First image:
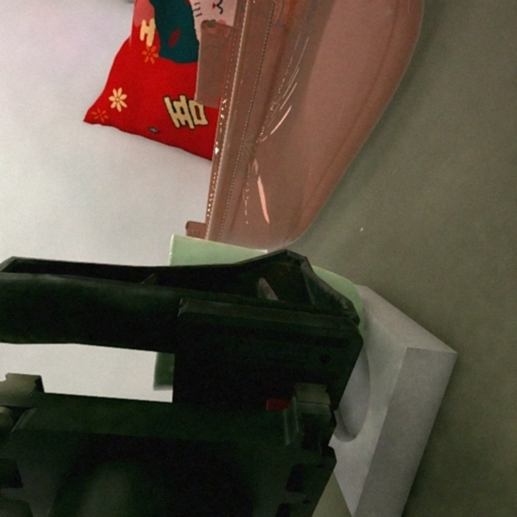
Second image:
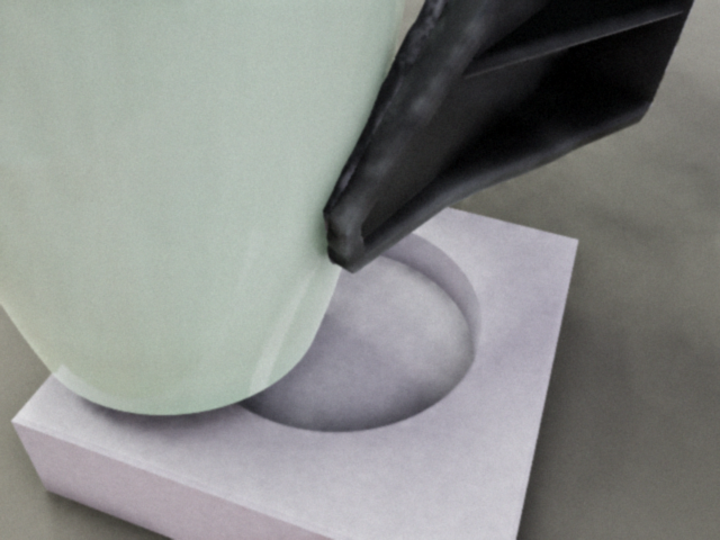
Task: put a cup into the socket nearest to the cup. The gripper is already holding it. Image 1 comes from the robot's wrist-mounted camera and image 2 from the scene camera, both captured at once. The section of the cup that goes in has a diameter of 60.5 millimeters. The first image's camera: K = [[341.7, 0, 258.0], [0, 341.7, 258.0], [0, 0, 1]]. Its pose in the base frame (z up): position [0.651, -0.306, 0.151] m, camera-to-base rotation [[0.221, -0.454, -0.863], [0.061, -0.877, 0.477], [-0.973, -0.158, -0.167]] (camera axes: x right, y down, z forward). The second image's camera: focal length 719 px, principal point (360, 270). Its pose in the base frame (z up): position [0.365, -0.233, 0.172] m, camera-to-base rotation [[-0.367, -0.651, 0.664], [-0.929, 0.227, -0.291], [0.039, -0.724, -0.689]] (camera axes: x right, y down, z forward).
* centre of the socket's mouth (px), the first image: (342, 380)
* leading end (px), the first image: (339, 324)
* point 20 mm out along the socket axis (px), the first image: (308, 377)
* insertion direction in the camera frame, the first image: [0.97, 0.16, 0.17]
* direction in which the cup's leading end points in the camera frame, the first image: [0.96, 0.13, 0.25]
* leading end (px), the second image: (183, 311)
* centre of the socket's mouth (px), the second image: (336, 308)
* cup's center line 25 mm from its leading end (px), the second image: (172, 210)
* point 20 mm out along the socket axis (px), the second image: (338, 237)
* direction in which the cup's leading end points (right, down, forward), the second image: [-0.08, 0.77, 0.63]
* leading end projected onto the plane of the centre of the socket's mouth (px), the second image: (185, 321)
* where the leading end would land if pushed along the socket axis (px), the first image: (344, 324)

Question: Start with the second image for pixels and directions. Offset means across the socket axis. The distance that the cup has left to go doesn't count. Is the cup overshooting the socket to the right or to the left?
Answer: left

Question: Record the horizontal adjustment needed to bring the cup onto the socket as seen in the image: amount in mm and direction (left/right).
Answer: 31.5 mm right

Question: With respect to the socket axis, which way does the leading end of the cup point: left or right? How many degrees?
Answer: 3 degrees left

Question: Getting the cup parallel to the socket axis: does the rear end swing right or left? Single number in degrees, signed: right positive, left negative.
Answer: -3

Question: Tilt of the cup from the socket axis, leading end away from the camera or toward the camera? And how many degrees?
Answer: 4 degrees toward

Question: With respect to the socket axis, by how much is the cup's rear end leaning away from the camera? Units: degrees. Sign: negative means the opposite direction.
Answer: 4

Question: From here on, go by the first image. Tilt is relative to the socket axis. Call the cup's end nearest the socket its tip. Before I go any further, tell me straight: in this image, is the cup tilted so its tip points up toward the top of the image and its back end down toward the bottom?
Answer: Yes

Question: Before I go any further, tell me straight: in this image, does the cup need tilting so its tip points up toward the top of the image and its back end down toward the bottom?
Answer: No
